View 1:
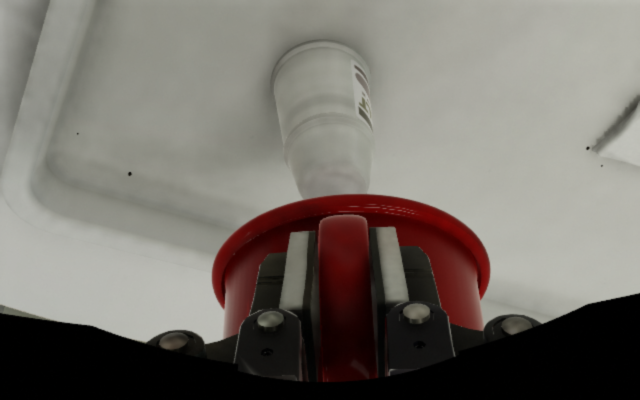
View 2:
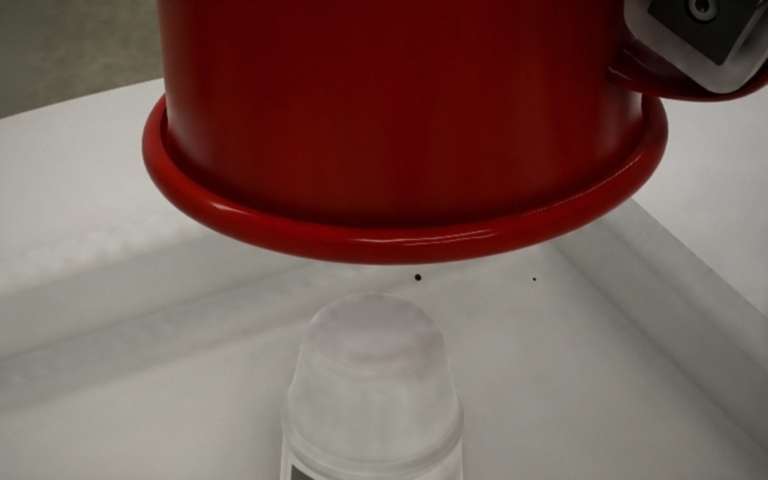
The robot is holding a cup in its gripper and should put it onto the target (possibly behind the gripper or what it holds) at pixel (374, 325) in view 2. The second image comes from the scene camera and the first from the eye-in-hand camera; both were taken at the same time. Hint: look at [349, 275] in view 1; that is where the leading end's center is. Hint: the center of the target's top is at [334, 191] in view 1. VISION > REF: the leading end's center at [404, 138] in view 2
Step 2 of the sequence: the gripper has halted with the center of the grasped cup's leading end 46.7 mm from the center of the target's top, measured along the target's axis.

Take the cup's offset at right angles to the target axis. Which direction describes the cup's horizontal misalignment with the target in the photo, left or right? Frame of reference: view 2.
Right
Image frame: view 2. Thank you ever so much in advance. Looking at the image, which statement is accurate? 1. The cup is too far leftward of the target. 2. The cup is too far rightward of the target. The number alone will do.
2
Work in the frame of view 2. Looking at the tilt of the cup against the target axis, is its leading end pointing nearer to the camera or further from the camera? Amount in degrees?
6.1° nearer
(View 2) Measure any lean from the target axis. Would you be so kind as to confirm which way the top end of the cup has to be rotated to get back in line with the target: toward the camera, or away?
Toward
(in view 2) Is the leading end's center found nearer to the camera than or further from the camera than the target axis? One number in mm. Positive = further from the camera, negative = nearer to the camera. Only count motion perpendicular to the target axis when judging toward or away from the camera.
-4
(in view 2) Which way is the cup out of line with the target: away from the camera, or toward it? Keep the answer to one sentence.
It is out of line toward the camera.
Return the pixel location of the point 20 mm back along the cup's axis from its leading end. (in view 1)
[352, 328]
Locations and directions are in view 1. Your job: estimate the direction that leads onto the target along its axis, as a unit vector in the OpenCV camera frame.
[-0.07, -0.70, 0.71]
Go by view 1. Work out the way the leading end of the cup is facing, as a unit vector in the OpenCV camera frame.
[-0.01, -0.78, 0.63]
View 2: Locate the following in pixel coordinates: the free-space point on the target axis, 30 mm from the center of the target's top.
[378, 200]
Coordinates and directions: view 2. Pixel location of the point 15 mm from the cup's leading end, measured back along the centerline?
[402, 60]
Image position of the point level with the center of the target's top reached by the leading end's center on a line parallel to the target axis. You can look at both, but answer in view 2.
[396, 340]
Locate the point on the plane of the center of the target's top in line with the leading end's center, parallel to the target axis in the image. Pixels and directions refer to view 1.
[338, 180]
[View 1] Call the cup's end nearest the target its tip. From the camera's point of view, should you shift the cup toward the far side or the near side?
The far side
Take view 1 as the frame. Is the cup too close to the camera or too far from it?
Too close
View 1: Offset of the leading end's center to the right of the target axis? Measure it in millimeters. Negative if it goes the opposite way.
2
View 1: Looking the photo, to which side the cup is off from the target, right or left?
Right
